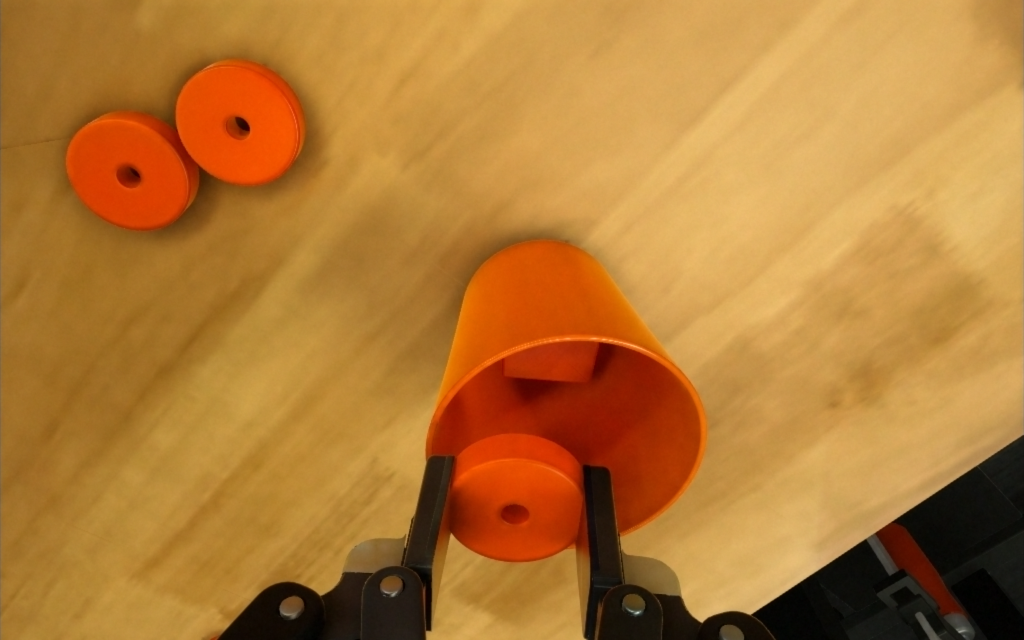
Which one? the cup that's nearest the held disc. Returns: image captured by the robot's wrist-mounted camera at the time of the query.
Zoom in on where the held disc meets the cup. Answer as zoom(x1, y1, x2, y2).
zoom(200, 10, 830, 640)
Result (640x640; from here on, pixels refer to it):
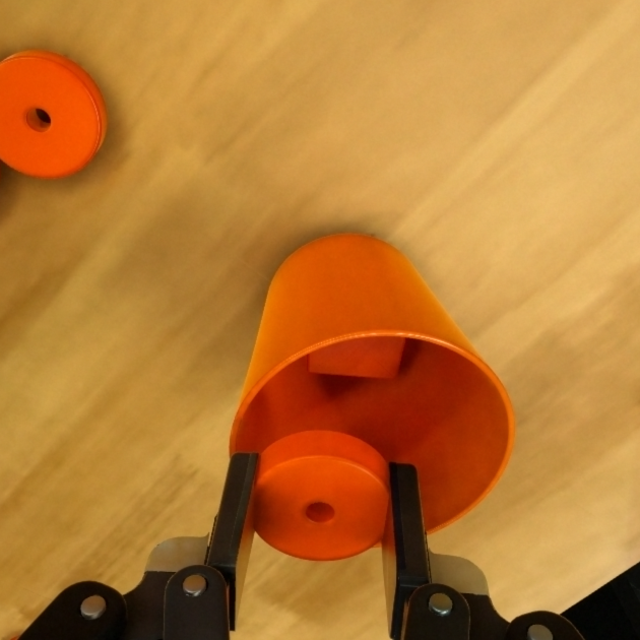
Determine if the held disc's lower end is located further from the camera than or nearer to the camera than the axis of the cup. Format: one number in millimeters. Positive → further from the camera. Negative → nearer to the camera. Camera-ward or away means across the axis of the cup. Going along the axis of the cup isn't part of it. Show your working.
Leading end at (321, 483), cup at (373, 451)
Gap along the axis ≈ 11.8 mm
Pushed straight in, it lands at (318, 451)
Its miss has a component of 7.3 px nearer to the camera
Scale that way ≈ 2.75 px/mm
Offset = 7.3 / 2.75 = 2.7 mm
=> -2.7
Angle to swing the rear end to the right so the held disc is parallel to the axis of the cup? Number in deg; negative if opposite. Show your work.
Leading end at (321, 483)
10 mm back along its center line: (320, 512)
If it were straight, that would be at (324, 512)
The difference has a component of 4.0 px to the left
At about 4.07 px/mm, that's 4.0 / 4.07 = 1.0 mm
Its rear end leans asin(1.0 / 10) = 6° that way, so its leading end points to the right
=> 6
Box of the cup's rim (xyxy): [237, 337, 508, 544]
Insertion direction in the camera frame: [-0.07, -0.52, 0.85]
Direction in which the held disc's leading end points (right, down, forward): [0.03, -0.53, 0.85]
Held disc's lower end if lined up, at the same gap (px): (379, 482)
